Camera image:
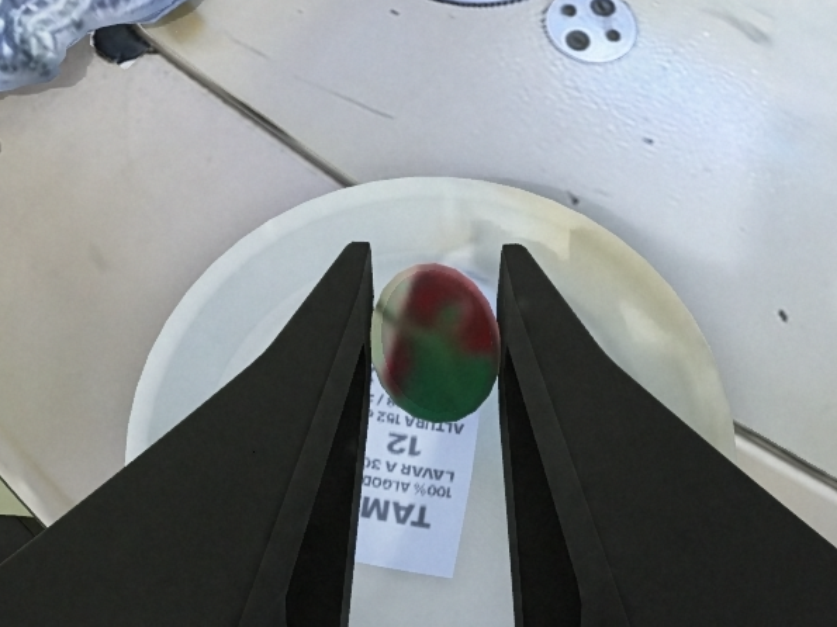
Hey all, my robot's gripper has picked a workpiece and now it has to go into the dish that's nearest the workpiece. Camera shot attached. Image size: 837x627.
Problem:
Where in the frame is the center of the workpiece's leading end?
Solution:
(434, 346)
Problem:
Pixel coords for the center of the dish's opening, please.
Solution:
(431, 460)
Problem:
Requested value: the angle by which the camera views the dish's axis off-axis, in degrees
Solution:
4 deg
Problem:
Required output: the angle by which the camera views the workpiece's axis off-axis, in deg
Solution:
6 deg
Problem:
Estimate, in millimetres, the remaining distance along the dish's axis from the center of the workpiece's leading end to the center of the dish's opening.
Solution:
Unclear from nearly end-on: roughly 11 to 25 mm. A side view would help.
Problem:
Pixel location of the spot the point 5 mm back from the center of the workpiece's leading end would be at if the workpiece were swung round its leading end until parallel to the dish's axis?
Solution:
(434, 338)
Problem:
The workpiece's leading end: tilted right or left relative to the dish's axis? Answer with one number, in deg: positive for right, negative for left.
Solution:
1
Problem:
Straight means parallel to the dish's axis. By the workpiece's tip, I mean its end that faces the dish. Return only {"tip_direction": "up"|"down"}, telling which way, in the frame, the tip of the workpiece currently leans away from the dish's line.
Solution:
{"tip_direction": "up"}
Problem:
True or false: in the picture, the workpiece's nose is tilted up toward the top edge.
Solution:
True
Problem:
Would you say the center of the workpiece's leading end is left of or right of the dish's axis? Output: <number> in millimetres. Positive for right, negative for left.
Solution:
0.2
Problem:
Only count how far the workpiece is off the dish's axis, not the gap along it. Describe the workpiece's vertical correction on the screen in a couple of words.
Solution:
Move it down
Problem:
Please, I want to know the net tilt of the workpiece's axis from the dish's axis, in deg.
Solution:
7 deg
